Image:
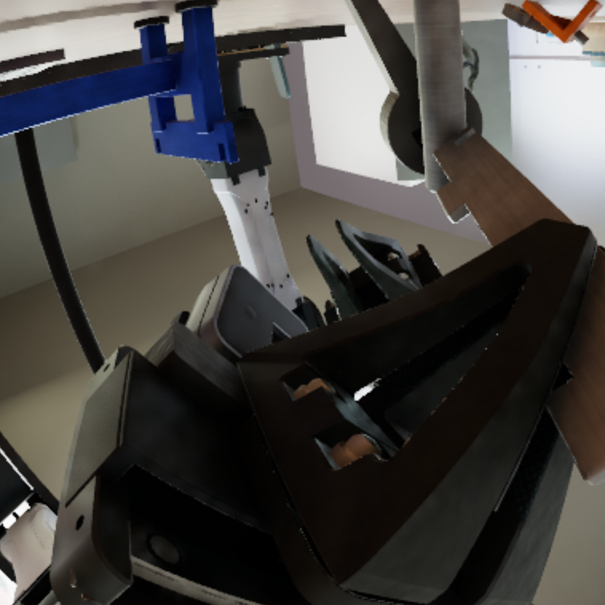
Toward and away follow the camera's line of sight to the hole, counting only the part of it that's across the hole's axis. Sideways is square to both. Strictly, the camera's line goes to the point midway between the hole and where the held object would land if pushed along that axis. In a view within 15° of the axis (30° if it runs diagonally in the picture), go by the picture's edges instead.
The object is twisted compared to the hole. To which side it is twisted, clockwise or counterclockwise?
Counterclockwise
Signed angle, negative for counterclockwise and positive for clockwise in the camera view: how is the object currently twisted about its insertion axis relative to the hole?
-7.3°
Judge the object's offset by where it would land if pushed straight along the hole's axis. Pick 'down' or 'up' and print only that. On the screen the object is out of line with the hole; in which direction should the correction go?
up
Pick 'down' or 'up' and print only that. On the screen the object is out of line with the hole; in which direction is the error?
down
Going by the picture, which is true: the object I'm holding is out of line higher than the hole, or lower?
lower
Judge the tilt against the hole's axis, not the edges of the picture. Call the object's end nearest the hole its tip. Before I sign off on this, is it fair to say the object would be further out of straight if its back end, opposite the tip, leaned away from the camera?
No
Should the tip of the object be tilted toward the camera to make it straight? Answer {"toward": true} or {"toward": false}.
{"toward": true}
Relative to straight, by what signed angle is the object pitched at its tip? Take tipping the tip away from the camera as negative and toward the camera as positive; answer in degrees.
-1.7°
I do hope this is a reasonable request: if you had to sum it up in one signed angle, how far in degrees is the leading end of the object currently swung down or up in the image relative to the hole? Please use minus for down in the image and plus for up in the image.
+6.5°
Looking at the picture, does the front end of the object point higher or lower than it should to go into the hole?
higher
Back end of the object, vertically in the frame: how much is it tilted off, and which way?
6.5°, down
